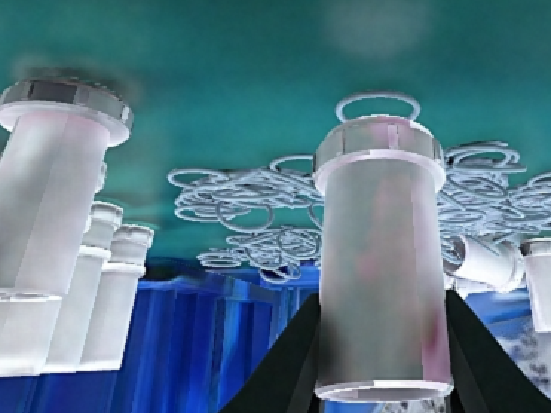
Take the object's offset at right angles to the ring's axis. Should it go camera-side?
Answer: No.

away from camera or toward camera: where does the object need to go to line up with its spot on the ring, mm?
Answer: away from camera, 15.4 mm

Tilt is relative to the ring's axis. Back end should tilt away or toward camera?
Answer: away

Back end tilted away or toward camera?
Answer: toward

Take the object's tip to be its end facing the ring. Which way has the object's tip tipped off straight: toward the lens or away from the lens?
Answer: Away from the lens, by 9°.
